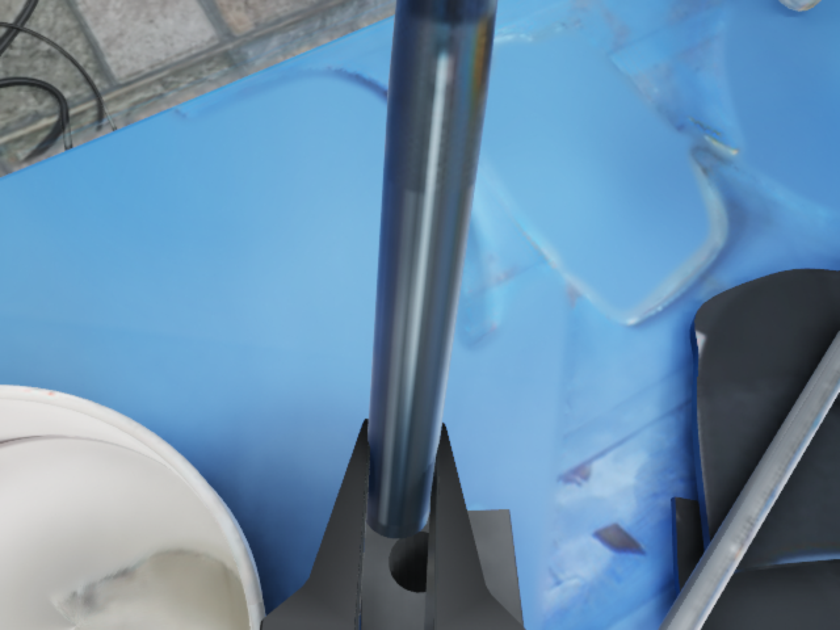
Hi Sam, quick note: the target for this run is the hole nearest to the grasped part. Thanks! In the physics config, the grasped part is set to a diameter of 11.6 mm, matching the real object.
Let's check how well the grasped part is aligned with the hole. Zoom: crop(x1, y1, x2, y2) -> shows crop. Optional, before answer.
crop(250, 300, 580, 630)
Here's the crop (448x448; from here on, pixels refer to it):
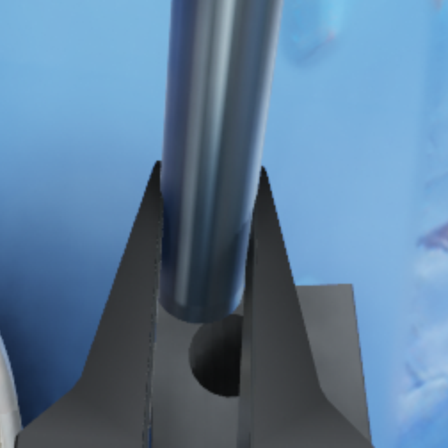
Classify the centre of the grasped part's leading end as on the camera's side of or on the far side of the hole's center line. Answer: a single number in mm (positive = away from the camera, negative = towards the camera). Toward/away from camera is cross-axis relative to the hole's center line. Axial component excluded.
-1
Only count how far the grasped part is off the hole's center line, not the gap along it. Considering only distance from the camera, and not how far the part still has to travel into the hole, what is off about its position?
It is too close to the camera
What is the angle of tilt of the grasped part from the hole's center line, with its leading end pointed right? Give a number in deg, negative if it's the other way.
-5
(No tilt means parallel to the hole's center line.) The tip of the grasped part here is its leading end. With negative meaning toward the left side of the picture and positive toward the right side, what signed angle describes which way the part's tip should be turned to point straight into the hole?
+5°
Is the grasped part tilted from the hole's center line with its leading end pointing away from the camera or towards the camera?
towards
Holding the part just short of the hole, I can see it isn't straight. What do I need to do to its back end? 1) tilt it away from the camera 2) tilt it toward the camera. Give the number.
2
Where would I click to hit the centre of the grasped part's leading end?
(198, 285)
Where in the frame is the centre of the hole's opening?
(230, 354)
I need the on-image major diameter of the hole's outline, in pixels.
85
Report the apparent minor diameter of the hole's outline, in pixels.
83
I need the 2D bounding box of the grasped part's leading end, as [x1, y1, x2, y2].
[154, 249, 243, 323]
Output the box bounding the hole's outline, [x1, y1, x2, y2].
[188, 314, 272, 397]
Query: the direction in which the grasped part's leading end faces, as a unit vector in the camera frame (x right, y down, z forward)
[-0.08, 0.78, 0.62]
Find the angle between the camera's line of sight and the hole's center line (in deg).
21
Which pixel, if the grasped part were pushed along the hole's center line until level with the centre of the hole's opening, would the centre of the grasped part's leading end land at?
(203, 365)
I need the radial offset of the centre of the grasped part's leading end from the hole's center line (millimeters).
4
